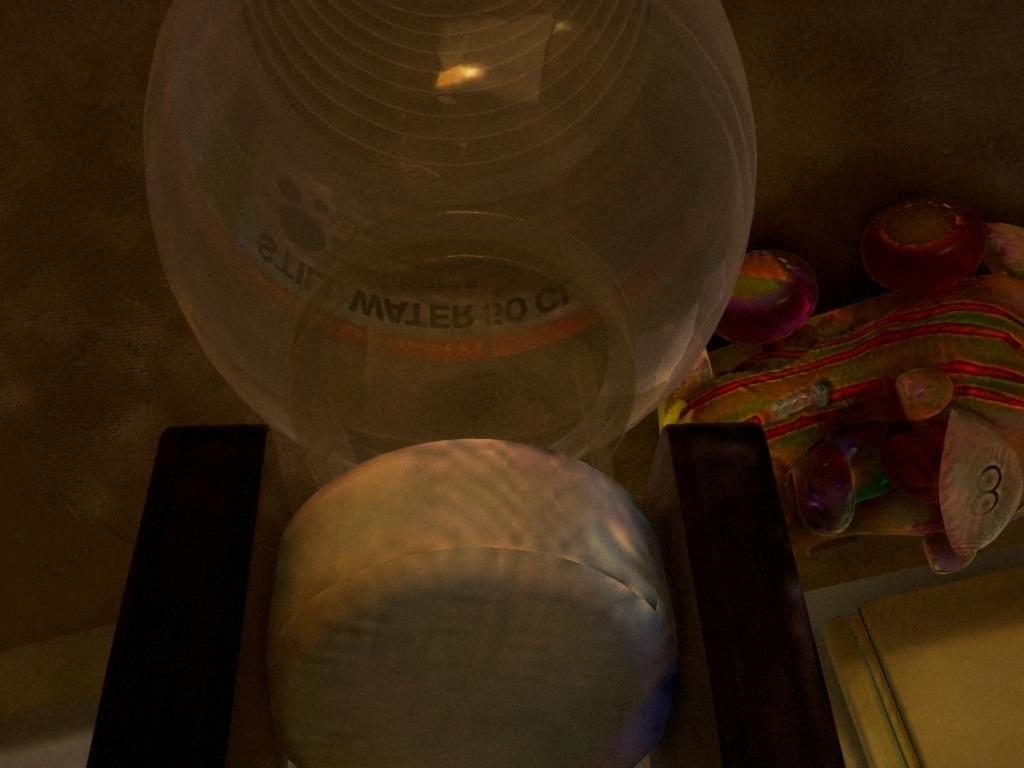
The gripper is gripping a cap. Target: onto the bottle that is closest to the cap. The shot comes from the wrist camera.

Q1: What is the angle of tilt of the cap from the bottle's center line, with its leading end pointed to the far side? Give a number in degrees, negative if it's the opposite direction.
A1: 4.2
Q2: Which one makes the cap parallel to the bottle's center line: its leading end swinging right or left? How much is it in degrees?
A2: 0.1° left
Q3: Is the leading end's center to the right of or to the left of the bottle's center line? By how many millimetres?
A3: 0.2 mm right
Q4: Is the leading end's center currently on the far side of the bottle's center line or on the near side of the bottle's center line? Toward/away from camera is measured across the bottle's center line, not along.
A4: far side
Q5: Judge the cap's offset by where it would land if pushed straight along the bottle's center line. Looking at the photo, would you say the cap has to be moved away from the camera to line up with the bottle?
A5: No
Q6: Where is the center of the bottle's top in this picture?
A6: (463, 476)
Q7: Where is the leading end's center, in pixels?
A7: (469, 590)
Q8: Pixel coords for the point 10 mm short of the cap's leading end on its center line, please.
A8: (473, 701)
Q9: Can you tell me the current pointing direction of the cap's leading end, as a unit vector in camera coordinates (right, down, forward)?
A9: [-0.06, -0.58, 0.81]
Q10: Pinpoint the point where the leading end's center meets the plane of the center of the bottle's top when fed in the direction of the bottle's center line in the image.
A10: (467, 519)
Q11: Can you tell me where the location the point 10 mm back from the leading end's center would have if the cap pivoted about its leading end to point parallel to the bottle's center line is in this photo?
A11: (473, 708)
